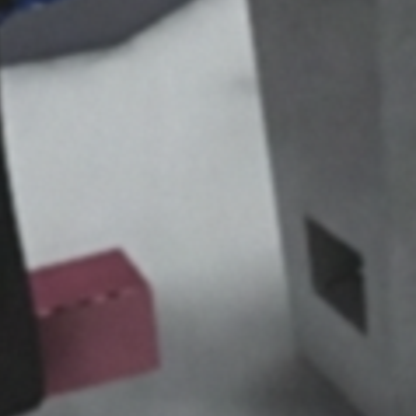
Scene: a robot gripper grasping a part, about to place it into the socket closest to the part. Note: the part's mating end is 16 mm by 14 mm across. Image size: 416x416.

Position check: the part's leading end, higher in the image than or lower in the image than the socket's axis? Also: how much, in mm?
6.6 mm higher

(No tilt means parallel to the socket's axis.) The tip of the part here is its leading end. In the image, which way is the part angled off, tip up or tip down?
Tip down

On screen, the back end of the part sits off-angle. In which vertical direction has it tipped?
Up

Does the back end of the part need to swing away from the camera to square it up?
Yes

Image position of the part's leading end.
(140, 306)

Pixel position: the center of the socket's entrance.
(335, 274)

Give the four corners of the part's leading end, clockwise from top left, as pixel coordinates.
(120, 245), (152, 284), (161, 370), (130, 324)

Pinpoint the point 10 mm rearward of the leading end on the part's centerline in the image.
(76, 322)

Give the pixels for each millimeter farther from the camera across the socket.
2.7

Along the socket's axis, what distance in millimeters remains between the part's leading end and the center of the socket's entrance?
29.7 mm

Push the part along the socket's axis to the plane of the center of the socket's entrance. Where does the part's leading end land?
(329, 230)

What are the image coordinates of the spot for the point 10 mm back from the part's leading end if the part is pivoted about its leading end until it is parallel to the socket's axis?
(79, 331)
